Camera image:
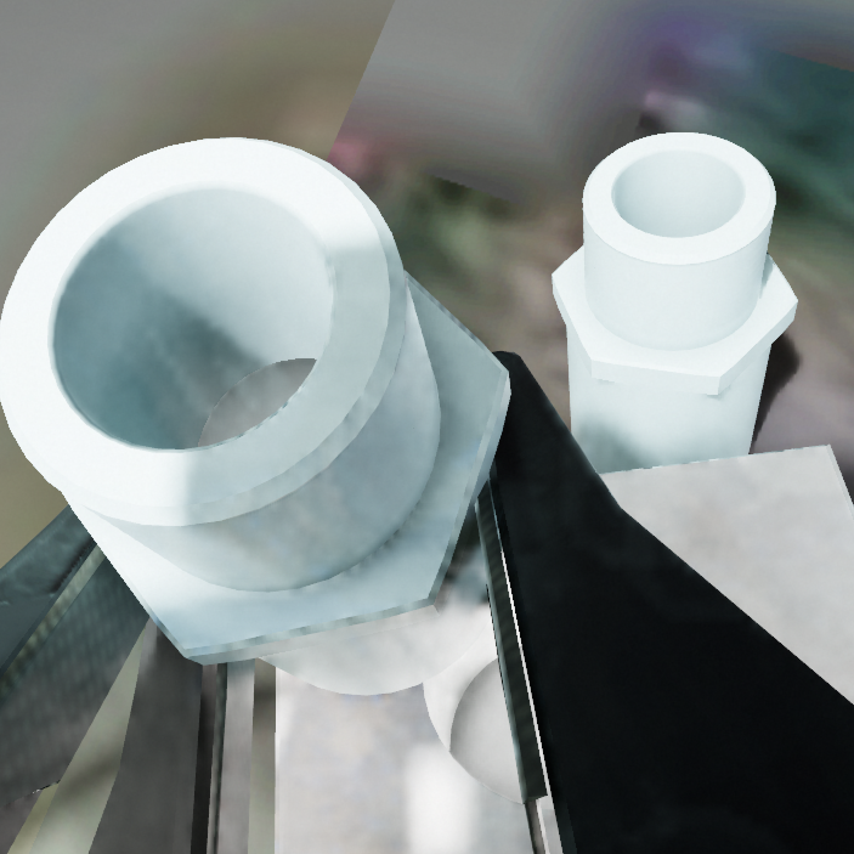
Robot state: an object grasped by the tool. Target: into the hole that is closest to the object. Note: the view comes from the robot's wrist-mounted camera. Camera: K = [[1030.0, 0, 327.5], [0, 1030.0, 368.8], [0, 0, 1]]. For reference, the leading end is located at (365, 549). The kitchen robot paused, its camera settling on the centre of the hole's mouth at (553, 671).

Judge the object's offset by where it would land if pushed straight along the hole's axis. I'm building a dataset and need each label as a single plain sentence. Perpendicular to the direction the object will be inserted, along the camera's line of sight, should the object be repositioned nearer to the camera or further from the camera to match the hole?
It should be repositioned nearer to the camera.
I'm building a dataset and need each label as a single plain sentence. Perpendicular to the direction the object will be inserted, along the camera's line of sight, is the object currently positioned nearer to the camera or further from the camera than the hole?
It is positioned further from the camera.
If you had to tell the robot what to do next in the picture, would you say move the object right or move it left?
I'd say move it right.
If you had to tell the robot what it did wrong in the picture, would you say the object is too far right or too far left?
I'd say it's too far left.
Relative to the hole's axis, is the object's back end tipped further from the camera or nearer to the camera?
nearer
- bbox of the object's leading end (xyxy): [232, 418, 507, 694]
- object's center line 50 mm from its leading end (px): (241, 380)
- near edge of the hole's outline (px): (594, 807)
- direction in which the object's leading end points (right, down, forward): [0.20, 0.39, 0.90]
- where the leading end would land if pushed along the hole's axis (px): (401, 640)
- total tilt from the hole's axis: 14°
